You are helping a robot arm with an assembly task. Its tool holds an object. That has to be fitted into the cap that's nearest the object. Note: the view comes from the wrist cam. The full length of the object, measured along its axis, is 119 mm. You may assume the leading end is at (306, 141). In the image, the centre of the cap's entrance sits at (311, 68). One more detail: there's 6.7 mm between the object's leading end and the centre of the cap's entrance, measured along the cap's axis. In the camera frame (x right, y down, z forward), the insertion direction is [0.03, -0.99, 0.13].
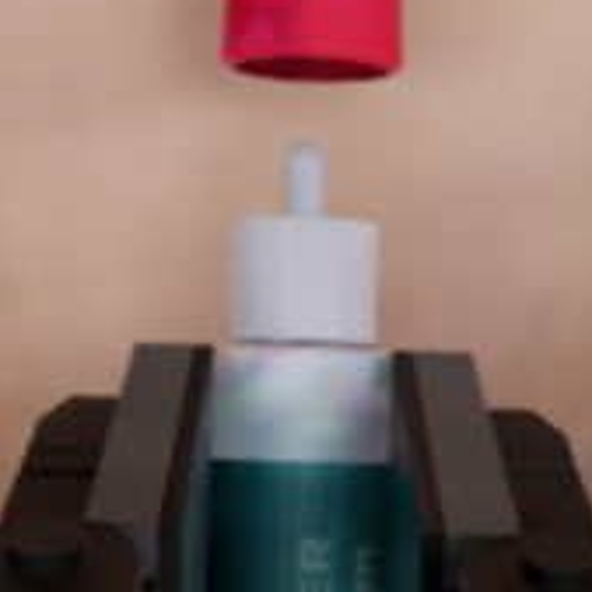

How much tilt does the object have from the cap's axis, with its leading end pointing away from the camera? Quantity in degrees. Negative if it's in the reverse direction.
1
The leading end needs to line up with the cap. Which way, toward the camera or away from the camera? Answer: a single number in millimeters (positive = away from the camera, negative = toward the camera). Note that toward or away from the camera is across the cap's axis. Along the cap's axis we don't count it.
1.7
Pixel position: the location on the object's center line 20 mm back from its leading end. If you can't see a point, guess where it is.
(303, 372)
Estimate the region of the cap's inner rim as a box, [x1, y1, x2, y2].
[234, 56, 388, 80]
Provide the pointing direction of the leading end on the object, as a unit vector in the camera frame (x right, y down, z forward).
[0.02, -0.99, 0.15]
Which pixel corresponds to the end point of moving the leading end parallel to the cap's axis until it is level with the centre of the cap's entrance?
(308, 65)
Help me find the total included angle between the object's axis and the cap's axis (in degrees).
1
